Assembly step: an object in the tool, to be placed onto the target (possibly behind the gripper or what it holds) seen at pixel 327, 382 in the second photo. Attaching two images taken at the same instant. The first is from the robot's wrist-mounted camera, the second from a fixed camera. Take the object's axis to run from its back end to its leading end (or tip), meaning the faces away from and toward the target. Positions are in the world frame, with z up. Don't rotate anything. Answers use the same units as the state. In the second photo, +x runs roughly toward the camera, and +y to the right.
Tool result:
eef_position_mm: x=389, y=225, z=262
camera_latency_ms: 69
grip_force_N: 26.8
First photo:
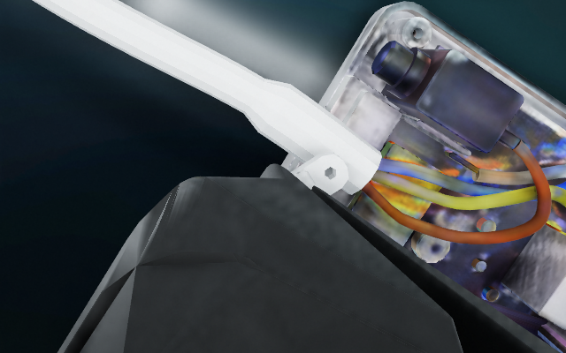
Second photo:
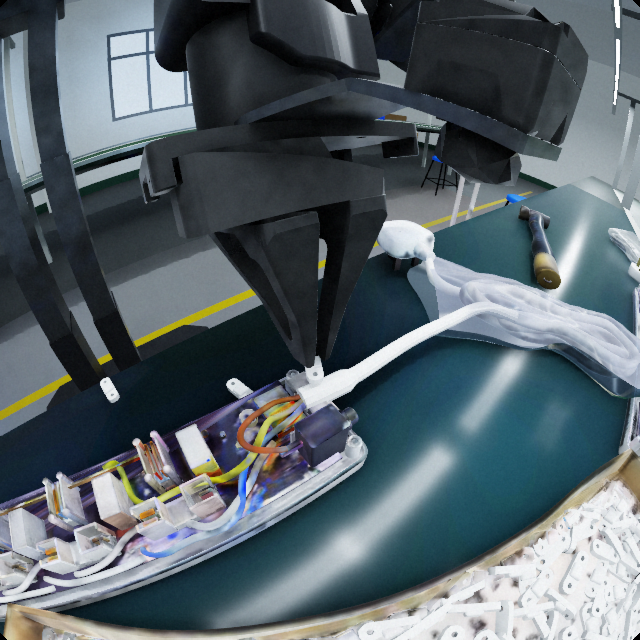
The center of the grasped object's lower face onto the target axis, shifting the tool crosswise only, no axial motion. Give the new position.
x=396, y=233, z=262
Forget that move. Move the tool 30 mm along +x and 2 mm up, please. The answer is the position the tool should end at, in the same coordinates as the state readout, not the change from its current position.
x=419, y=225, z=264
